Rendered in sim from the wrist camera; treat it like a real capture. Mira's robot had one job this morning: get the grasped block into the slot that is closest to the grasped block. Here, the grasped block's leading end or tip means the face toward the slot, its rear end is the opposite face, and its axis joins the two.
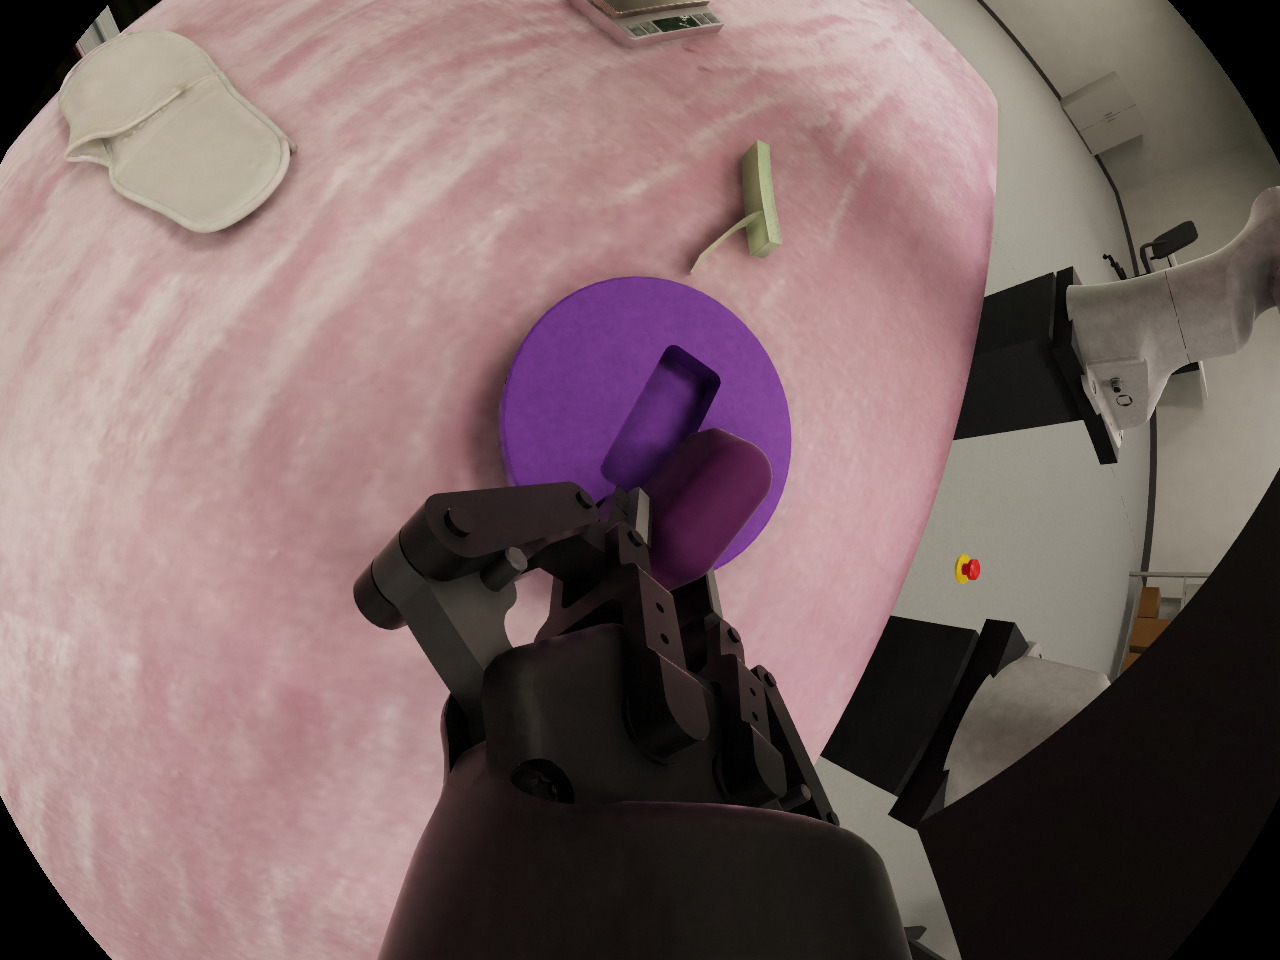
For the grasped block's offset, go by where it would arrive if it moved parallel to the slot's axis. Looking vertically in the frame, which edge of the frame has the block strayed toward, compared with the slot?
The bottom edge
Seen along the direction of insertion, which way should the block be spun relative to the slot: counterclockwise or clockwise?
It should be spun counterclockwise.
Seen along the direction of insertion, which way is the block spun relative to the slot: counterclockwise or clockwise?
It's spun clockwise.
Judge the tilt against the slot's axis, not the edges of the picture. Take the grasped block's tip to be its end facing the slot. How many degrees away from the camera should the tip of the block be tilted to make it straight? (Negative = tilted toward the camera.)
3°
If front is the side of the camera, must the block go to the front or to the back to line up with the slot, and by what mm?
To the back, 8.6 mm.
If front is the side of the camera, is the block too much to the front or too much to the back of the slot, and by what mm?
Too much to the front, 8.6 mm.
